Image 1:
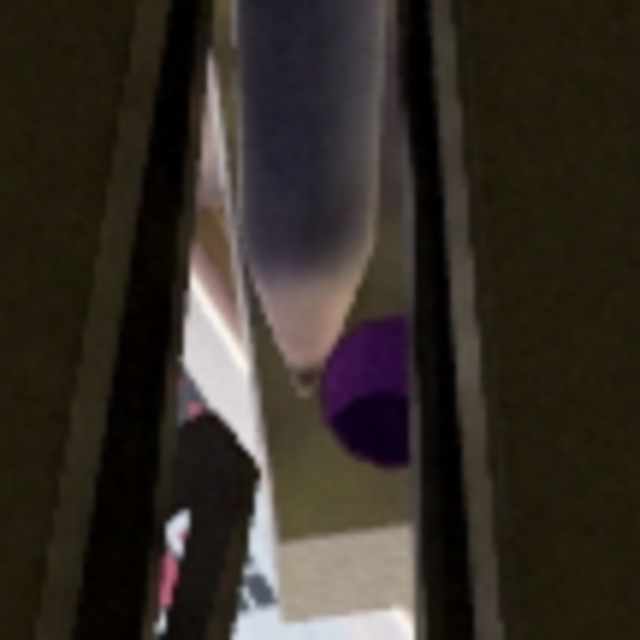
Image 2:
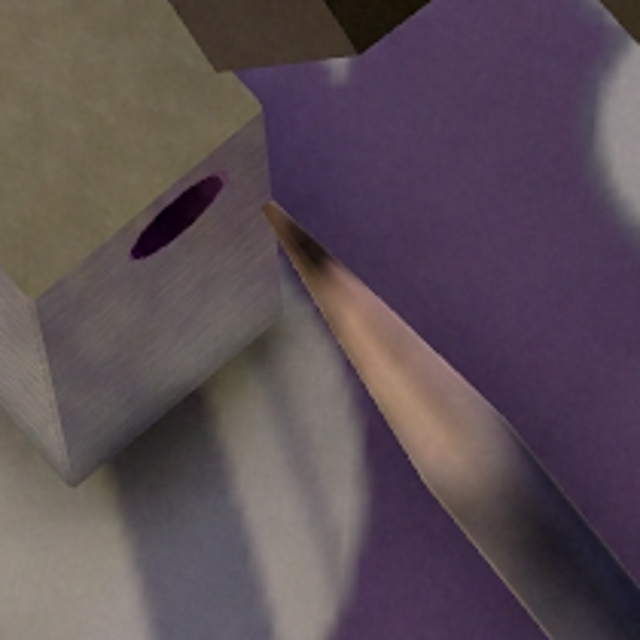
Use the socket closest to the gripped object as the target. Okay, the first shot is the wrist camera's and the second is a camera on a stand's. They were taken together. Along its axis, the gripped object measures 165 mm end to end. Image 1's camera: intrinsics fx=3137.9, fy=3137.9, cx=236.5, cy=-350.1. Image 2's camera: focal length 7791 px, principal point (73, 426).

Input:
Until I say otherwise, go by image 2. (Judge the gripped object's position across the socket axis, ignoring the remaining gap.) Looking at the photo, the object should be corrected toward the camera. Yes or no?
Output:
Yes
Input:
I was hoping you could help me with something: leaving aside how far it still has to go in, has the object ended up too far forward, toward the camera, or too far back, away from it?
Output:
back
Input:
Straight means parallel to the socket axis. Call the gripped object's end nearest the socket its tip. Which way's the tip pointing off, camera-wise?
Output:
Toward the camera.
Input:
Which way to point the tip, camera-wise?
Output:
Away from the camera.
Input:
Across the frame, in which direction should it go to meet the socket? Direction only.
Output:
left
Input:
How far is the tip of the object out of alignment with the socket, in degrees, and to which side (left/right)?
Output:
3 degrees, right
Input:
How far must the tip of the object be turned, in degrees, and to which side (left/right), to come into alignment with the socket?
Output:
3 degrees, left
